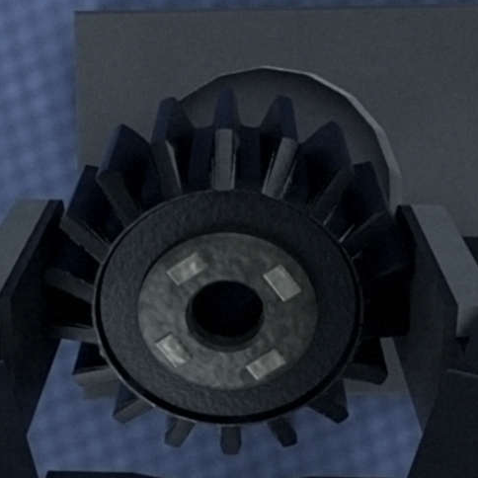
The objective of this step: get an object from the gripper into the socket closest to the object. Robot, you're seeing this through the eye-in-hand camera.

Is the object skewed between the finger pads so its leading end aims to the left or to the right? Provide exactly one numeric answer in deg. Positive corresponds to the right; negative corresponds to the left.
0
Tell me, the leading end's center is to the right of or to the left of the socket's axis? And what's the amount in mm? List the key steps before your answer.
Leading end at x=229, y=241, socket at x=268, y=201
Gap along the axis ≈ 37.1 mm
Pushed straight in, it lands at x=227, y=211
Its miss has a component of 40.5 px to the left
Scale that way ≈ 5.08 px/mm
Offset = 40.5 / 5.08 = 8.0 mm
Final answer: 8.0 mm left
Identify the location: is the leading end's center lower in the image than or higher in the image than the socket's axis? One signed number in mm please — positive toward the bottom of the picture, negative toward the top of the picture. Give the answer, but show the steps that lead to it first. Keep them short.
Leading end at x=229, y=241, socket at x=268, y=201
Gap along the axis ≈ 37.1 mm
Pushed straight in, it lands at x=227, y=211
Its miss has a component of 9.9 px toward the bottom of the picture
Scale that way ≈ 5.06 px/mm
Offset = 9.9 / 5.06 = 2.0 mm
Final answer: 2.0
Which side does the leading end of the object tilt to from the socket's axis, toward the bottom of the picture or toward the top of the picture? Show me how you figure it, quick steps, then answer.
Leading end at x=229, y=241
20 mm back along its center line: x=227, y=306
If it were straight, that would be at x=230, y=264
The difference has a component of 43.3 px toward the bottom of the picture
At about 7.12 px/mm, that's 43.3 / 7.12 = 6.1 mm
Its tail end leans asin(6.1 / 20) = 18° that way, so its leading end points toward the top of the picture
Final answer: Up
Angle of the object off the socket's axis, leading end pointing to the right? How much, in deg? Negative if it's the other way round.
1
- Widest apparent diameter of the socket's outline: 271 px
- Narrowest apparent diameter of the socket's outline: 265 px
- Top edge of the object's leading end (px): x=228, y=85
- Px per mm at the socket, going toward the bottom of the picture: 5.1
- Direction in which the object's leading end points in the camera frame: [0.03, -0.34, 0.94]
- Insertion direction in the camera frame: [0.01, -0.04, 1.00]
